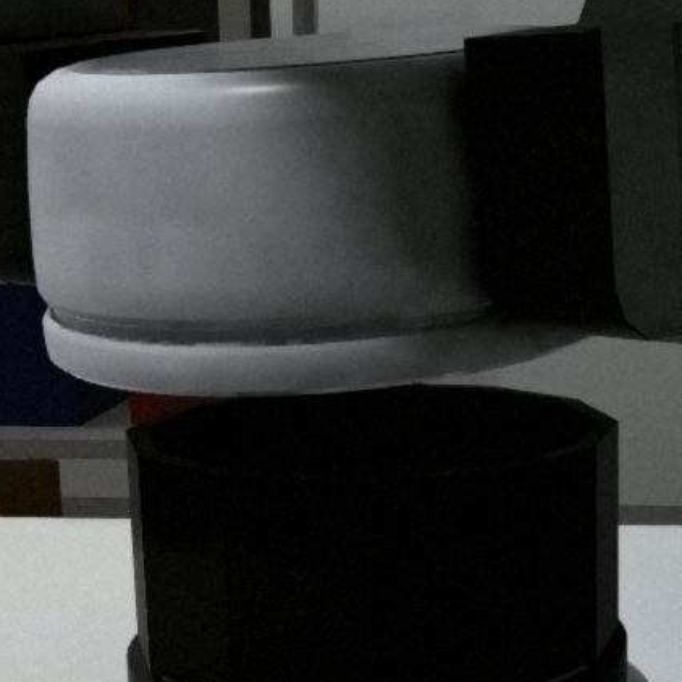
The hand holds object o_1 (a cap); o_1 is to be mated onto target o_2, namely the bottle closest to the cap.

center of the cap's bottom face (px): (344, 323)
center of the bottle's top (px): (372, 424)
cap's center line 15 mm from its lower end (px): (322, 105)
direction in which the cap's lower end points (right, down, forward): [0.07, 0.96, 0.28]
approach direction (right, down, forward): [0.01, 0.98, 0.21]
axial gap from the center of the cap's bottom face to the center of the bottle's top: 7.1 mm
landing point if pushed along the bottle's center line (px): (347, 424)
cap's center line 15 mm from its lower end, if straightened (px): (337, 104)
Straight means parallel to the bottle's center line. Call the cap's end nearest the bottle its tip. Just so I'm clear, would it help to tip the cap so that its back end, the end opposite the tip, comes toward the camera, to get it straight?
No
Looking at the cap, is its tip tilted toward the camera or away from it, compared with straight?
away
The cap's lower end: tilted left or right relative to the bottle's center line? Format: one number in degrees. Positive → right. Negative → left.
4
